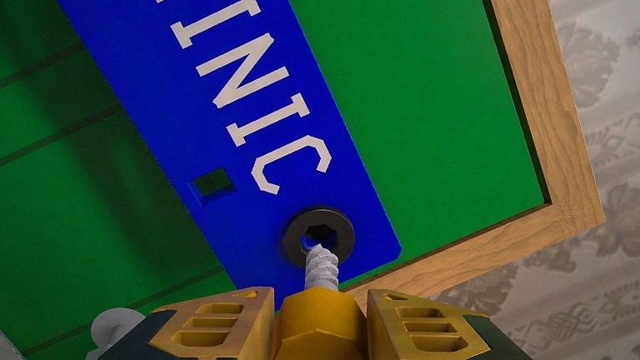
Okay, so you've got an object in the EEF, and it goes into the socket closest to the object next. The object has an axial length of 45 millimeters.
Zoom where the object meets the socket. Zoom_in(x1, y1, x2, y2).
zoom_in(240, 190, 390, 340)
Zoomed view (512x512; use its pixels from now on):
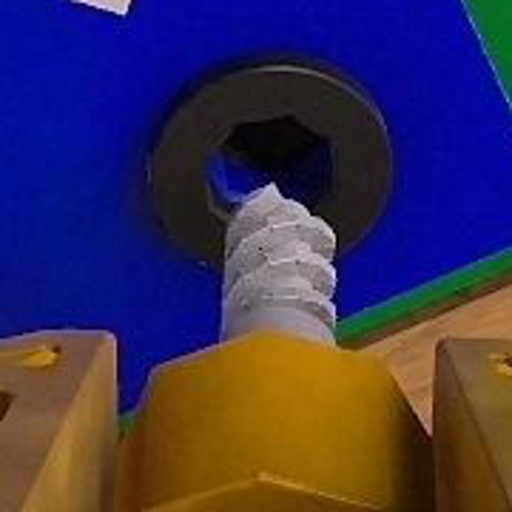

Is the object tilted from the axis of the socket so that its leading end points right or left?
right

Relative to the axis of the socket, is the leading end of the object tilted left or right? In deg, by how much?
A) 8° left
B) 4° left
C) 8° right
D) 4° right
C

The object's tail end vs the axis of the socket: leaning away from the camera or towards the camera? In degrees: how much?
away, 6°

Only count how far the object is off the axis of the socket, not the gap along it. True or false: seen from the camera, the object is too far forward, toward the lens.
True

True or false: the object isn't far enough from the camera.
True

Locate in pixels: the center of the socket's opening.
(272, 176)

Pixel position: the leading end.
(280, 221)

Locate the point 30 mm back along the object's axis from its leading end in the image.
(274, 456)

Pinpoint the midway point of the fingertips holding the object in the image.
(269, 389)

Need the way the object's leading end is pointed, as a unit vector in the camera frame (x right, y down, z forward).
[0.02, -0.54, 0.84]

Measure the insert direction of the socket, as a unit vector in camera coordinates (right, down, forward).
[-0.10, -0.42, 0.90]

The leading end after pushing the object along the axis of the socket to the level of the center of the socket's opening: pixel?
(269, 168)

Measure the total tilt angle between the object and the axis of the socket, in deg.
10°
